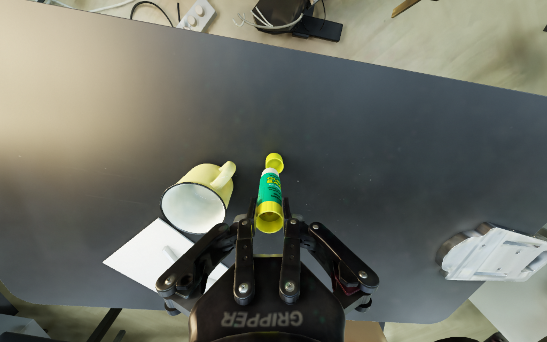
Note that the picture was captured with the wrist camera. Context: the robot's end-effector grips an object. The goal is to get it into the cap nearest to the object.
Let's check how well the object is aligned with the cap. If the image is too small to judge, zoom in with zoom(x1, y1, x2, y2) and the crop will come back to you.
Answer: zoom(230, 140, 330, 240)
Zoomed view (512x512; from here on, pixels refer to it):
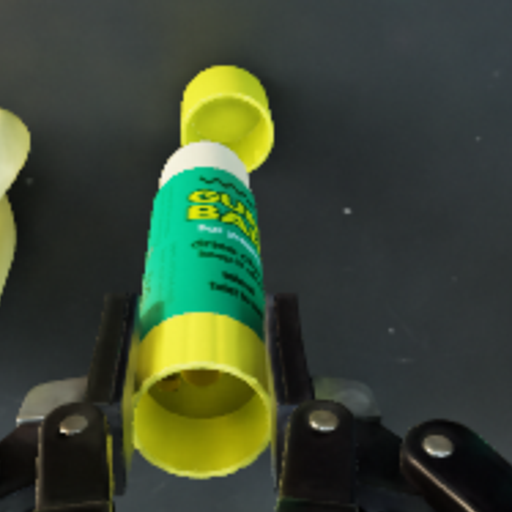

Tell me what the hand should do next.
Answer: Move the object 8 mm right and 5 mm closer to the camera. Then slide it straight in.

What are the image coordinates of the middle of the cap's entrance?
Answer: [227, 135]

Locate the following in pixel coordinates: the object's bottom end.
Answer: [205, 176]

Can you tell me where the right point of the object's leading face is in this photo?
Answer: [244, 175]

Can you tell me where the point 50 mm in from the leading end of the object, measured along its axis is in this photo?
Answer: [203, 261]

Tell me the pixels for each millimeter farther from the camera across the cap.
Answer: 2.8

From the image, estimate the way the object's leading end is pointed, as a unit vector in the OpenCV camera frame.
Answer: [-0.01, -0.42, 0.91]

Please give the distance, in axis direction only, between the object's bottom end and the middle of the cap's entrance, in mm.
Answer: 20 mm

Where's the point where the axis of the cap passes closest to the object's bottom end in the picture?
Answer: [229, 161]

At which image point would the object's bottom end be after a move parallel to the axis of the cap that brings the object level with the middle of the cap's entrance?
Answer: [204, 150]
